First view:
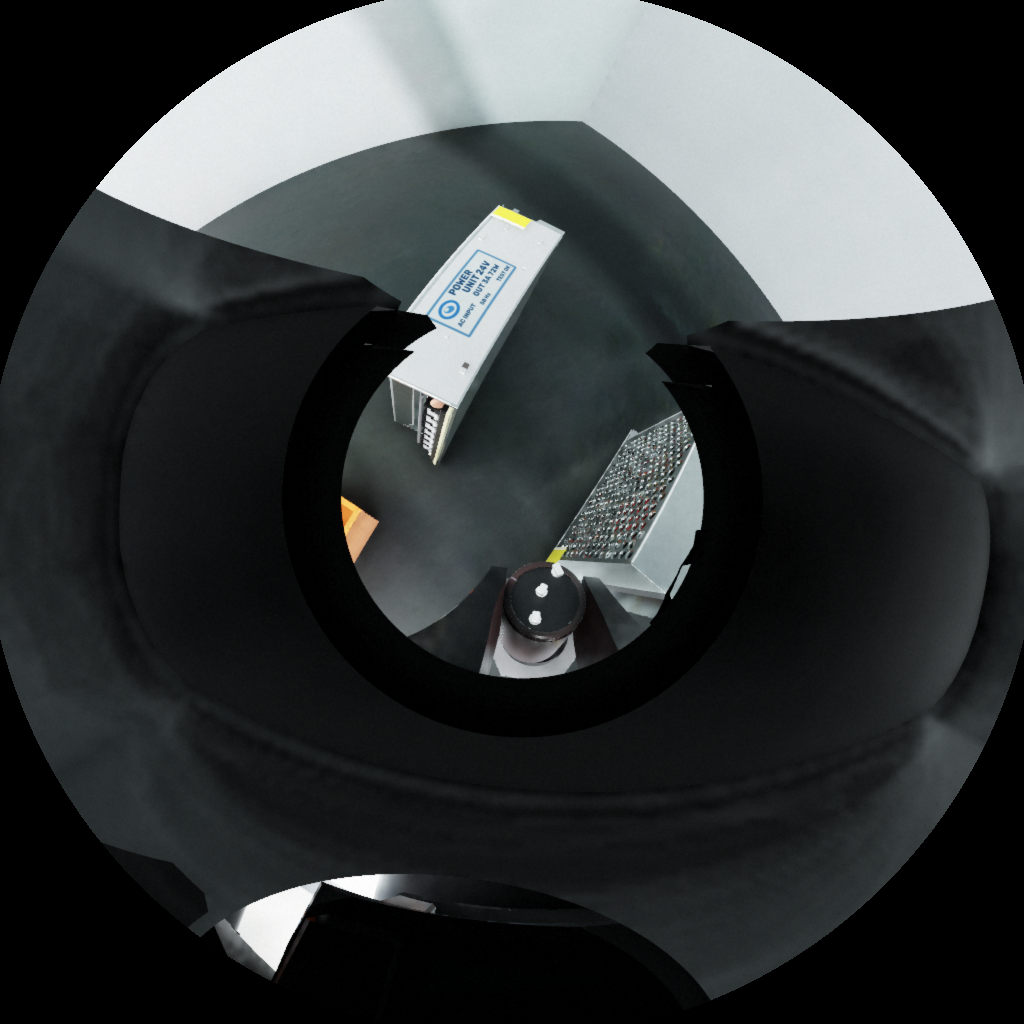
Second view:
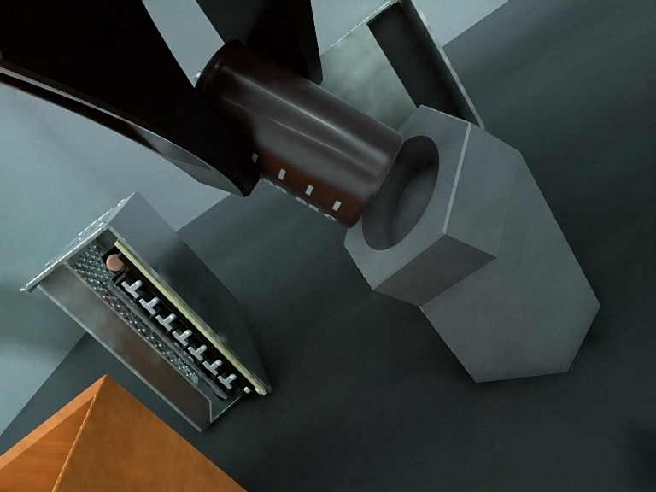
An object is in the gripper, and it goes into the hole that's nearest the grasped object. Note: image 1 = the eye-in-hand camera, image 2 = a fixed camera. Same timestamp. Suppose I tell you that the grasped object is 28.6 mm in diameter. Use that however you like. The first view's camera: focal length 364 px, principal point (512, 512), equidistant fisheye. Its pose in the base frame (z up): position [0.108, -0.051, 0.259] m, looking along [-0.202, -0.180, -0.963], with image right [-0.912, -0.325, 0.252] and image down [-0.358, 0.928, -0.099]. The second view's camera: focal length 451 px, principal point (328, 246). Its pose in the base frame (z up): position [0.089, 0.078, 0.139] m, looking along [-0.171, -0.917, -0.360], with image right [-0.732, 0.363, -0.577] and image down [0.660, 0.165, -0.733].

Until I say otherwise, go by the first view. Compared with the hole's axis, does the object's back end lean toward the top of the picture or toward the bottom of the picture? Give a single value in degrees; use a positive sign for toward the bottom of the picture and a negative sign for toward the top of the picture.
-17

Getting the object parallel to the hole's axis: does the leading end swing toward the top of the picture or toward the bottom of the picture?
Up

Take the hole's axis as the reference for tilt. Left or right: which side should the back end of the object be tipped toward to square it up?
Left

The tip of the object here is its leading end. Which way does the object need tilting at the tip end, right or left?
Right
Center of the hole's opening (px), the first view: (533, 632)
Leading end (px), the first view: (530, 633)
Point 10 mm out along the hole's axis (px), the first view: (530, 633)
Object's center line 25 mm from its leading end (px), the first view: (537, 618)
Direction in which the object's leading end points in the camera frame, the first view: [-0.05, 0.54, 0.84]
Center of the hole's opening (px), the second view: (396, 192)
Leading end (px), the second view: (377, 184)
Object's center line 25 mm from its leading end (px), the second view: (296, 137)
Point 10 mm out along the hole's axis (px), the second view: (366, 178)
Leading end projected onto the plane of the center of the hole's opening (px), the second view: (396, 193)
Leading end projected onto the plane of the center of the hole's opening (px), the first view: (532, 632)

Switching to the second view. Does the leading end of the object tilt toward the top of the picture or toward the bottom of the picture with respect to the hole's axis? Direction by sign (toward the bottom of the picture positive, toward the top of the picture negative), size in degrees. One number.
5
